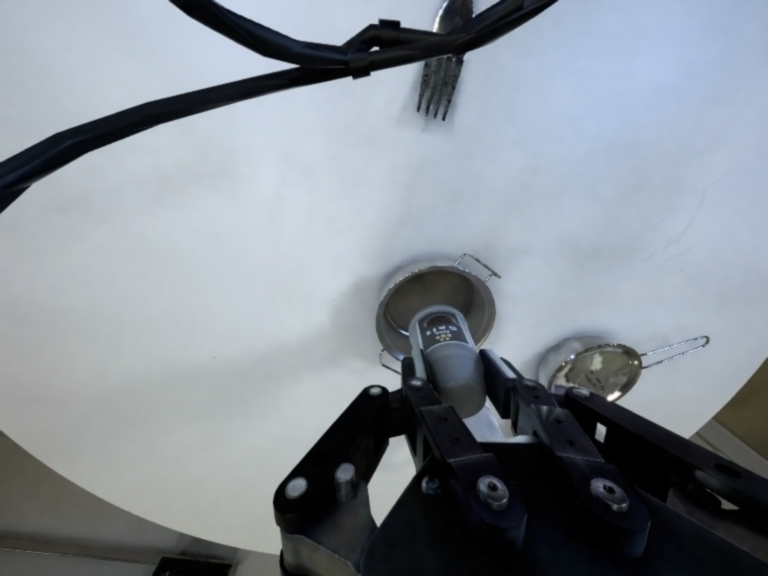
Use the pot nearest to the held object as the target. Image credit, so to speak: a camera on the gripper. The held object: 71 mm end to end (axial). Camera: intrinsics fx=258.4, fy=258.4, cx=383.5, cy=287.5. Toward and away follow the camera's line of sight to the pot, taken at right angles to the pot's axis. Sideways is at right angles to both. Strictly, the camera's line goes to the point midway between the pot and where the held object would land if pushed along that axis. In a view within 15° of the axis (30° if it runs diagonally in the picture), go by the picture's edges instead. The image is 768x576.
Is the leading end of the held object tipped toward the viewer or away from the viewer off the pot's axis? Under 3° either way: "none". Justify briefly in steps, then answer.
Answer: If it were straight, the held object would be seen about 38° from end-on
It's seen about 33° from end-on
Its tail end leans 38 - 33 = 5° toward the viewer, so its leading end points away from the viewer
=> away
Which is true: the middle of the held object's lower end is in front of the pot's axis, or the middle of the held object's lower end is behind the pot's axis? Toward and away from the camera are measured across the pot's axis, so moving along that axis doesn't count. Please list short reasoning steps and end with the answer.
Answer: Leading end at (437, 330), pot at (435, 322)
Gap along the axis ≈ 17.1 mm
Pushed straight in, it lands at (432, 318)
Its miss has a component of 4.9 px toward the viewer
Scale that way ≈ 0.99 px/mm
Offset = 4.9 / 0.99 = 4.9 mm
=> in front
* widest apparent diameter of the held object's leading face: 59 px
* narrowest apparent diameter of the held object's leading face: 50 px
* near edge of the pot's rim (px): (415, 272)
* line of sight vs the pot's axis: 36°
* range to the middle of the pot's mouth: 22.4 cm
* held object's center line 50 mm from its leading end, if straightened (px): (457, 378)
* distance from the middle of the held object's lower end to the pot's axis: 5.1 mm
